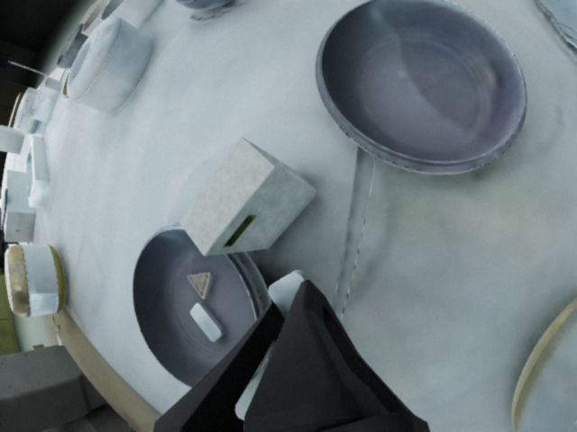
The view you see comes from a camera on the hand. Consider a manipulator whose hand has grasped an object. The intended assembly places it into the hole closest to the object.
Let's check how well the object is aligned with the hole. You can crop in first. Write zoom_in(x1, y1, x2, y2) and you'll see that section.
zoom_in(200, 170, 340, 310)
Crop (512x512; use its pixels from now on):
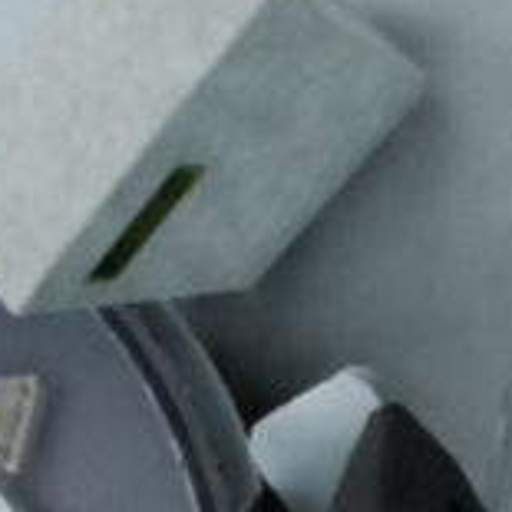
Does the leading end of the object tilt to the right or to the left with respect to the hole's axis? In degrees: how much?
Right, 10.5°
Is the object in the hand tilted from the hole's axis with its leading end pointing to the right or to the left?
Right
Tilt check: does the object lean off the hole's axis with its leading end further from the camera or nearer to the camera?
Nearer
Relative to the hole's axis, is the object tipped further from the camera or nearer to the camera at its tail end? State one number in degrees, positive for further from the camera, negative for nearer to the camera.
10.7
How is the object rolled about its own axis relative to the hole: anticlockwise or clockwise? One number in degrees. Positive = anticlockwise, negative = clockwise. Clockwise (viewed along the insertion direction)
1.0
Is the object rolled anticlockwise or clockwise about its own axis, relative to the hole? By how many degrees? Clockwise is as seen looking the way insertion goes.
Anticlockwise, 1.0°
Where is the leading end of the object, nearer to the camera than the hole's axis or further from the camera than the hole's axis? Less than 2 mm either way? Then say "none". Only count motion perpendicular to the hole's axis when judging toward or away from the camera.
Nearer
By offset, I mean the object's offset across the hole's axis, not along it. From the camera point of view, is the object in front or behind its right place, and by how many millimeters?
In front, 4.7 mm
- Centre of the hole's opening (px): (144, 225)
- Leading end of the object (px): (302, 395)
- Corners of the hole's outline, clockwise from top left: (175, 169), (202, 172), (116, 276), (87, 278)
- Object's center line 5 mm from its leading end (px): (323, 428)
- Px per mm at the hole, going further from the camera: 2.7
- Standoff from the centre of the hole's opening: 33.8 mm
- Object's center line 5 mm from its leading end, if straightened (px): (329, 424)
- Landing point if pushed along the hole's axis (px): (139, 212)
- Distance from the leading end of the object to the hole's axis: 4.7 mm
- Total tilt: 14.9°
